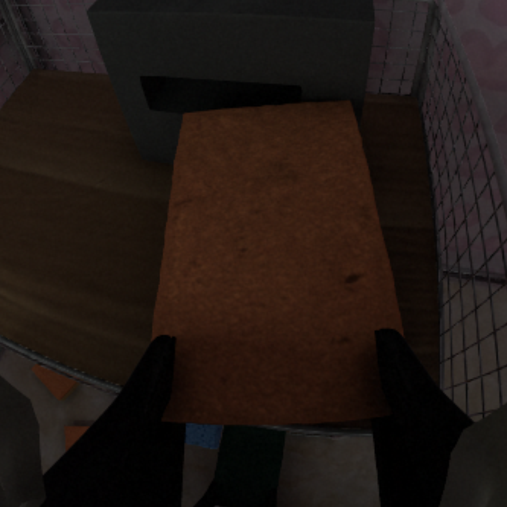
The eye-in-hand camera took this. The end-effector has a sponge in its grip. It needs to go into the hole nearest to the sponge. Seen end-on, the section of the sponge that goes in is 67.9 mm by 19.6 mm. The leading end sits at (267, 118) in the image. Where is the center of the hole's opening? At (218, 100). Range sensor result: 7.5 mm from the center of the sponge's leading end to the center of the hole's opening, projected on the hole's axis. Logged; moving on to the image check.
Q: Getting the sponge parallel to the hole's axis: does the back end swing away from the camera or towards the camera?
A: away

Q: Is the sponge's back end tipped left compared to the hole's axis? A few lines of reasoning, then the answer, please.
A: Leading end at (267, 118)
50 mm back along its center line: (271, 226)
If it were straight, that would be at (241, 225)
The difference has a component of 27.7 px right
At about 3.02 px/mm, that's 27.7 / 3.02 = 9.2 mm
Its back end leans asin(9.2 / 50) = 11° that way, so its leading end points left
Answer: no

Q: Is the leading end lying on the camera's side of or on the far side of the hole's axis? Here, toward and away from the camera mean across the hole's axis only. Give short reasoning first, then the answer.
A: Leading end at (267, 118), hole at (218, 100)
Gap along the axis ≈ 7.5 mm
Pushed straight in, it lands at (270, 106)
Its miss has a component of 9.6 px towards the camera
Scale that way ≈ 1.63 px/mm
Offset = 9.6 / 1.63 = 5.9 mm
Answer: camera's side
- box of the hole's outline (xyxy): [137, 73, 301, 126]
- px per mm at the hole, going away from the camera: 1.6
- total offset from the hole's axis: 22.6 mm
